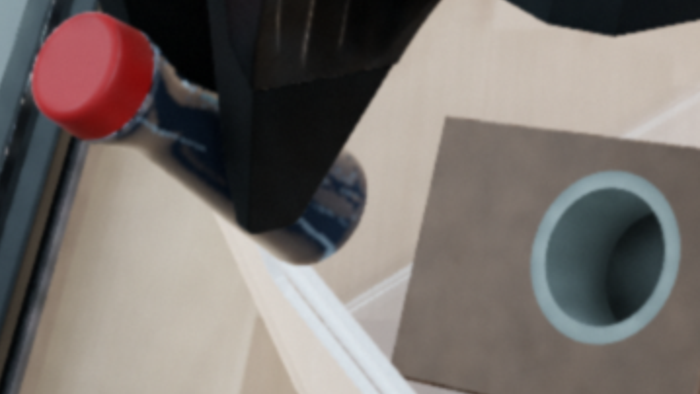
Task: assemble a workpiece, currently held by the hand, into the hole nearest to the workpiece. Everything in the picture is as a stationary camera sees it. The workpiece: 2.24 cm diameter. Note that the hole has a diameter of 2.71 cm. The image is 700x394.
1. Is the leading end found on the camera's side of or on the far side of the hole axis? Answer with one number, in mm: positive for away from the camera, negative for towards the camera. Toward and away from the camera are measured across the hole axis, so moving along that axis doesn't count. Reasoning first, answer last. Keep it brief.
Leading end at (315, 205), hole at (603, 256)
Gap along the axis ≈ 67.1 mm
Pushed straight in, it lands at (533, 271)
Its miss has a component of 62.7 px away from the camera
Scale that way ≈ 4.24 px/mm
Offset = 62.7 / 4.24 = 14.8 mm
=> 14.8
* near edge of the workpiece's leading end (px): (362, 221)
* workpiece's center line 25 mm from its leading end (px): (227, 154)
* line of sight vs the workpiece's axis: 42°
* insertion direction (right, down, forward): [0.59, 0.21, 0.78]
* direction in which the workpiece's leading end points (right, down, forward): [0.53, 0.35, 0.77]
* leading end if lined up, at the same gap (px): (390, 187)
